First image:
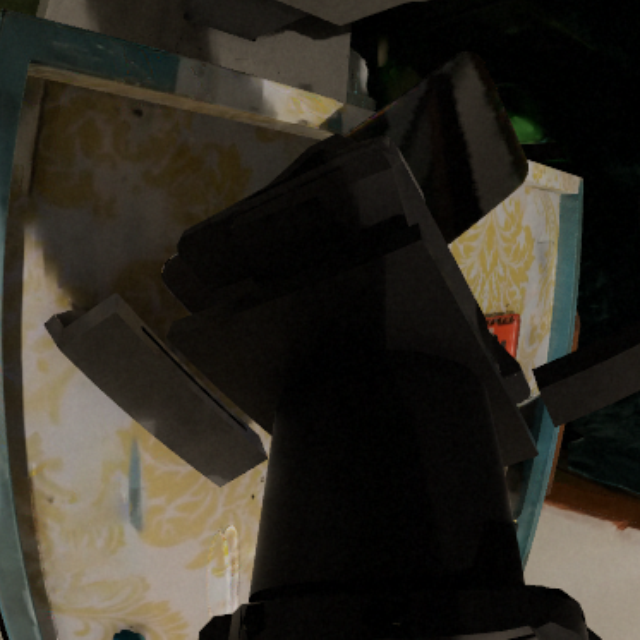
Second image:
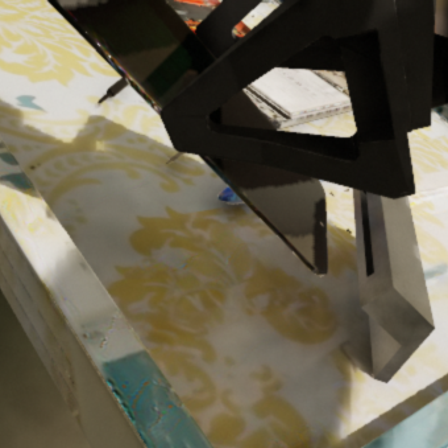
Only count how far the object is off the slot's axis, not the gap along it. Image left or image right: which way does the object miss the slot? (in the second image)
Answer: Image left
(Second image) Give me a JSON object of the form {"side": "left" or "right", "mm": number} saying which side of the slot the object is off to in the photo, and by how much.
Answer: {"side": "left", "mm": 14.7}
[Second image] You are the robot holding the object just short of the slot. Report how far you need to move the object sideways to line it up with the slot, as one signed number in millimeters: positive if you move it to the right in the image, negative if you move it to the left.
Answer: +14.7 mm
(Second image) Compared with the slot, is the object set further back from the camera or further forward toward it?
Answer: Further forward
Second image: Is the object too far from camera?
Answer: No
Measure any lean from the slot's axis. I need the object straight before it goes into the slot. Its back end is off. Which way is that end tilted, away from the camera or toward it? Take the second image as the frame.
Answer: Toward the camera.
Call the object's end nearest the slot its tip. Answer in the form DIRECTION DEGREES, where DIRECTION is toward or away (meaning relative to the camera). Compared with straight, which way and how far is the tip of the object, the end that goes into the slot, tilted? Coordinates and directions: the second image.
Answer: away 2.9
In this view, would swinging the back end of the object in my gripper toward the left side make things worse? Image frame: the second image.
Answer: No
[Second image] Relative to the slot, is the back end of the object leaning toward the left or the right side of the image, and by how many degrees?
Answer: Toward the right side, 3.0 degrees
